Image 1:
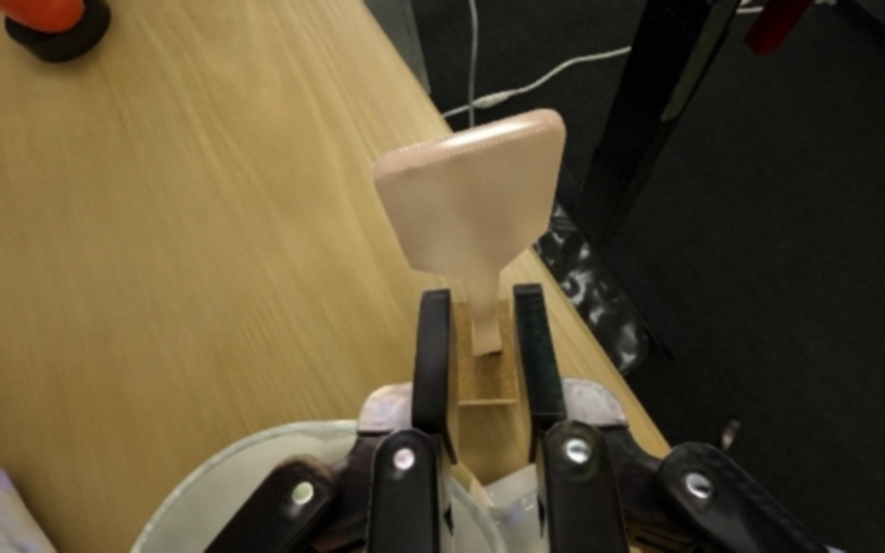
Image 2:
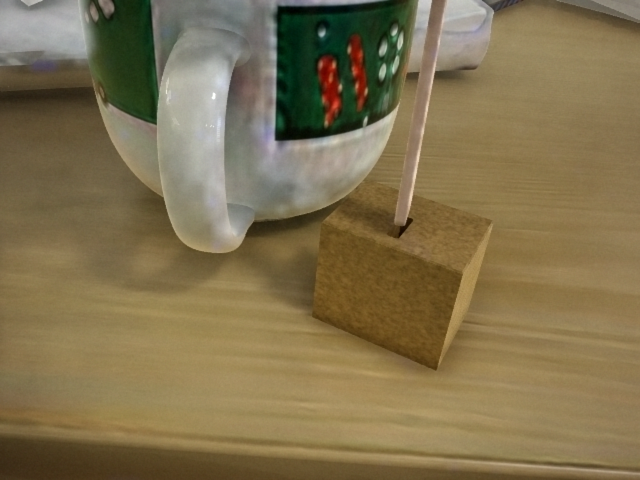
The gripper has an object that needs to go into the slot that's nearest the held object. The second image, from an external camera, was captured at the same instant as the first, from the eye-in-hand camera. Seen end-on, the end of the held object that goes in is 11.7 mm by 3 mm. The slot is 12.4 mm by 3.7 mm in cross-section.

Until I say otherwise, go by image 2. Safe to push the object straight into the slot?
No. Roll the object 13° clockwise, as seen from its top. Then guide it straight in.
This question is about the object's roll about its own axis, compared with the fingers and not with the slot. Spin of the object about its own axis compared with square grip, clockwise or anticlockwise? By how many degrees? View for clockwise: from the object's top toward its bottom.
13° anticlockwise
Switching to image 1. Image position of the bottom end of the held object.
[487, 349]
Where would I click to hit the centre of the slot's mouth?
[487, 350]
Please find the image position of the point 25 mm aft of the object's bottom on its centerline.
[486, 339]
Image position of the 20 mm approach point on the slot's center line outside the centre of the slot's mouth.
[485, 342]
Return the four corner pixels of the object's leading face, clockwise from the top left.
[473, 349], [499, 342], [501, 349], [475, 356]
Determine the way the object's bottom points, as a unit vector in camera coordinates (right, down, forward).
[0.11, 0.30, 0.95]
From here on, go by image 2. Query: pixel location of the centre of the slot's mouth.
[400, 226]
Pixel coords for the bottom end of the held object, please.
[401, 219]
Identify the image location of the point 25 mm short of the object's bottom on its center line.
[415, 137]
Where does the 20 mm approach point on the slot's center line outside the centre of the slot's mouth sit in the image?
[412, 163]
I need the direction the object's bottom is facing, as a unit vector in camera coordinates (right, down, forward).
[-0.07, 0.81, 0.58]
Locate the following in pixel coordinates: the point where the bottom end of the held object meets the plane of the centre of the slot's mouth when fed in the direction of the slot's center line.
[400, 226]
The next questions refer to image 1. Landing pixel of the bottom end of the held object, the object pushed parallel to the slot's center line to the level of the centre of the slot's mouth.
[487, 350]
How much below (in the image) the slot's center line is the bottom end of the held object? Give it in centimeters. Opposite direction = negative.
0.01
